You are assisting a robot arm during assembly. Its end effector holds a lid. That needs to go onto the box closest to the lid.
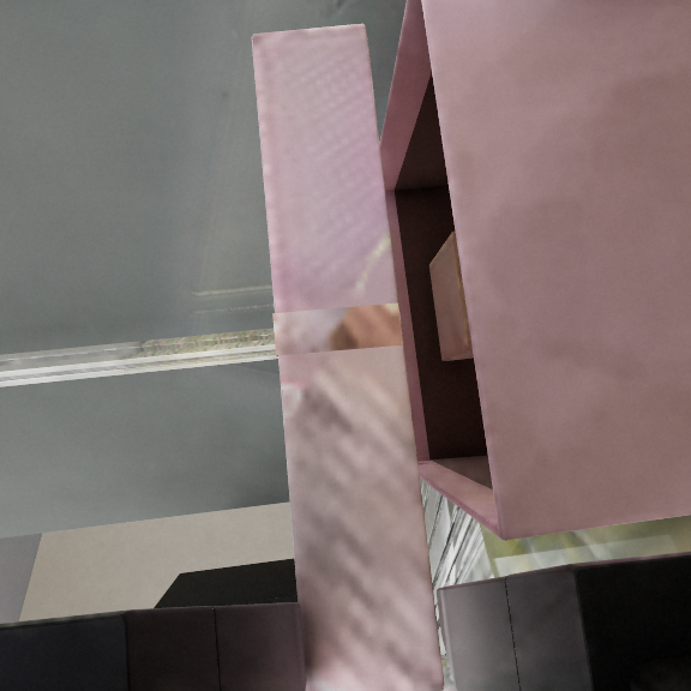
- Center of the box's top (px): (407, 290)
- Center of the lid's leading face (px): (387, 359)
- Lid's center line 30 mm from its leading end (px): (307, 367)
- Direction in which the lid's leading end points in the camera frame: [0.99, -0.11, -0.01]
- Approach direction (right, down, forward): [0.99, -0.11, 0.06]
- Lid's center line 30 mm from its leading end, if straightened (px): (306, 368)
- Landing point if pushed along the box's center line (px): (415, 356)
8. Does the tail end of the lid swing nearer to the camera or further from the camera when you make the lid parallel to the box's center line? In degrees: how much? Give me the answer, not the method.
Nearer, 4°
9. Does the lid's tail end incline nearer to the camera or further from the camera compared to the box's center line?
Further
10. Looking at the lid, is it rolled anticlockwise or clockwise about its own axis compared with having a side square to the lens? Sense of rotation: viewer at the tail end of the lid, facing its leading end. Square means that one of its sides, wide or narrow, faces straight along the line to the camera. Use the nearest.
Anticlockwise
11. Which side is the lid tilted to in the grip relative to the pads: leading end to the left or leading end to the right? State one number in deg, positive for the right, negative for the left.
90
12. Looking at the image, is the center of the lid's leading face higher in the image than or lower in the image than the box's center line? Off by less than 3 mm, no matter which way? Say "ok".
Lower
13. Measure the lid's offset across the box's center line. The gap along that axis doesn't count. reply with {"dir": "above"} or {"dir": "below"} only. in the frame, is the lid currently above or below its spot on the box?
{"dir": "below"}
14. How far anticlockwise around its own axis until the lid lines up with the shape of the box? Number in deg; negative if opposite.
-1
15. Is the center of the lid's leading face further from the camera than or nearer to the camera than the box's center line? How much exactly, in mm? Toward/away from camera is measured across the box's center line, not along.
Unclear from this view: somewhere between 7.0 mm nearer and 3.0 mm further. I'd look again from closer, or from another side.
